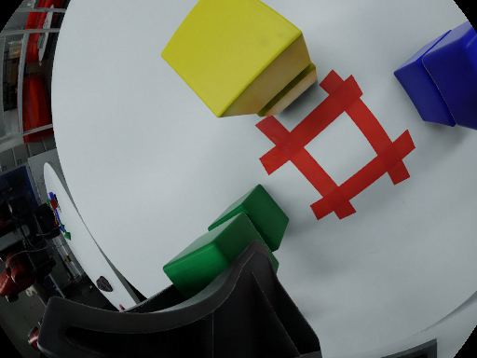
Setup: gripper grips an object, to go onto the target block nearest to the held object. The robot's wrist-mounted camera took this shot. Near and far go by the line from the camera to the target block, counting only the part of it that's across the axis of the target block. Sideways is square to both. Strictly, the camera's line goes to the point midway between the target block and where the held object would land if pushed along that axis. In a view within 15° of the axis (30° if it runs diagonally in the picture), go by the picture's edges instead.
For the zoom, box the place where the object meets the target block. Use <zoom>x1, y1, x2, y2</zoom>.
<zoom>180, 180, 310, 310</zoom>
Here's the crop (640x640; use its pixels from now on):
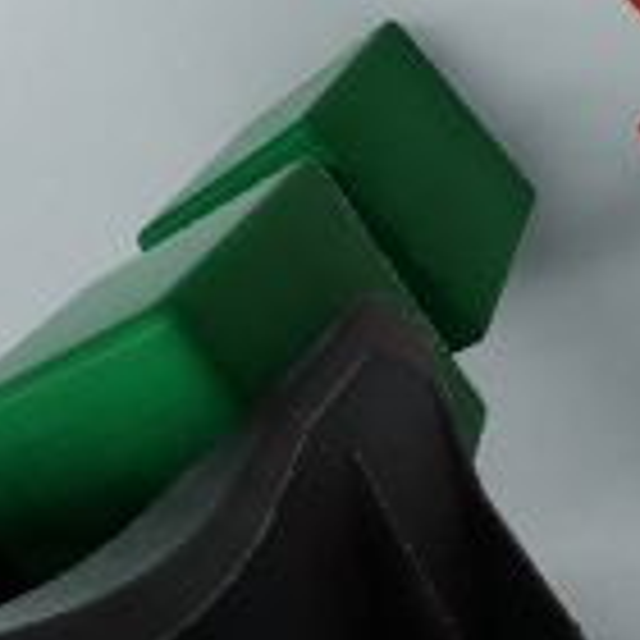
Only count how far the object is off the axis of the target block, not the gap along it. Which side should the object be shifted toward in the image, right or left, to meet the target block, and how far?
Left, 3.1 mm
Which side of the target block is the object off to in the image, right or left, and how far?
Right, 3.1 mm
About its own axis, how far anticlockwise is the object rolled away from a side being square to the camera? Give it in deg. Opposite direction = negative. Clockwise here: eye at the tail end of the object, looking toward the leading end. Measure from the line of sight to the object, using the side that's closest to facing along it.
-24
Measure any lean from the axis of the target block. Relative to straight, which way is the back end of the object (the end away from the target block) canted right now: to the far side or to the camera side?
Camera side
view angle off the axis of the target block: 45°
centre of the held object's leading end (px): (281, 347)
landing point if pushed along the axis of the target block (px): (323, 285)
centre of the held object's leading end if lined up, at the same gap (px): (253, 355)
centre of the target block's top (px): (296, 294)
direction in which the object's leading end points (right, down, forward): [0.34, -0.17, 0.93]
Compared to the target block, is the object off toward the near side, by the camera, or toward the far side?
Toward the near side, 5.6 mm.
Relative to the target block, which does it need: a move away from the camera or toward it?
away
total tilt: 12°
